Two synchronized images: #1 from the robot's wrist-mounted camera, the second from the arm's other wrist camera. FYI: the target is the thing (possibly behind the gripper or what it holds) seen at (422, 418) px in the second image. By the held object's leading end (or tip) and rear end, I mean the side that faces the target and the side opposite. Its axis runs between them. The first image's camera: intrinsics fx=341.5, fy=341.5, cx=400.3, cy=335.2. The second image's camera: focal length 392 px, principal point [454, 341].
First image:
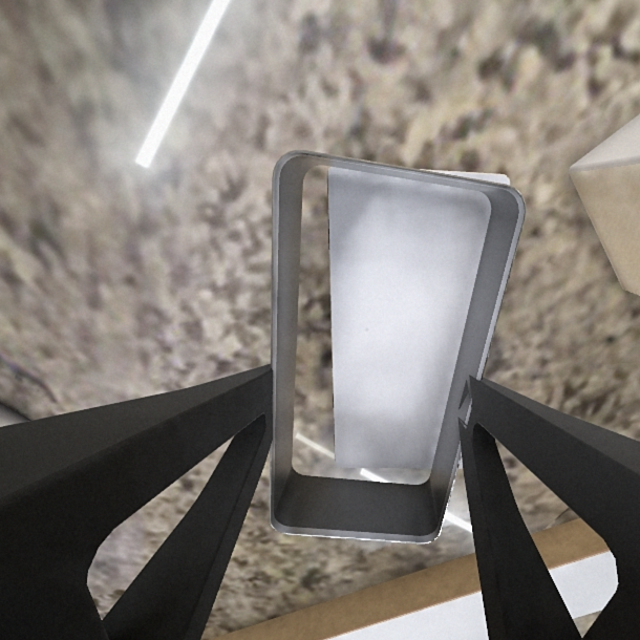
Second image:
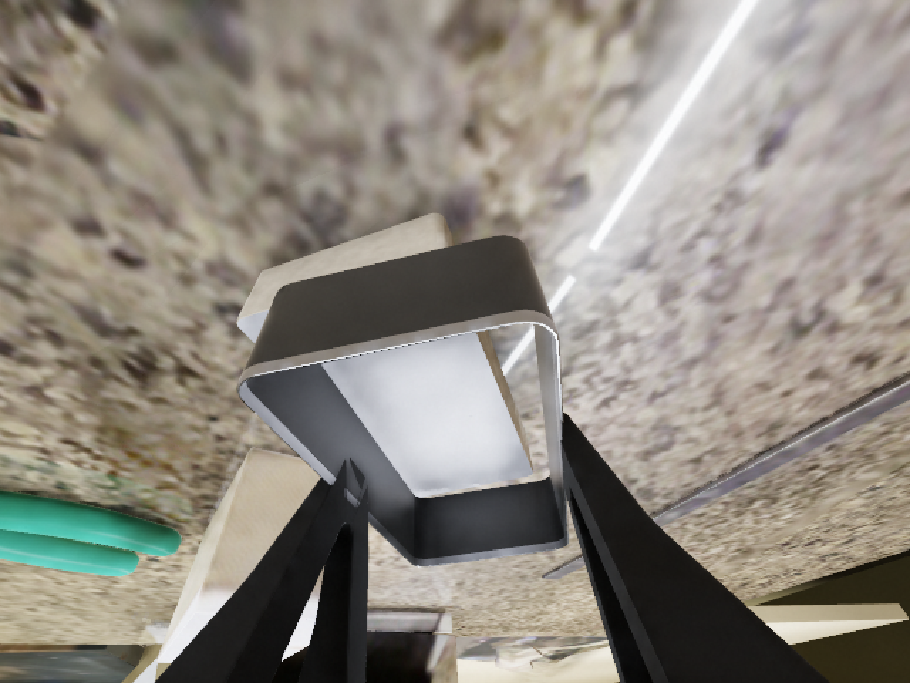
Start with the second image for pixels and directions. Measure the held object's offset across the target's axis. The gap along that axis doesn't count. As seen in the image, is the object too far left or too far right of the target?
Too far right

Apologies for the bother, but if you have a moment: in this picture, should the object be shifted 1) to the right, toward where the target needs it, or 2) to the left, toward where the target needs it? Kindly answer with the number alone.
2

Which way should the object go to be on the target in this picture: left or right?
left

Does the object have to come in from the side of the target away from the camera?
No

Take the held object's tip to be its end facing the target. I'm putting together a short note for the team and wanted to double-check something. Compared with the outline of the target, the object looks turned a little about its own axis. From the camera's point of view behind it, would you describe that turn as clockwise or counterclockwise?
Clockwise
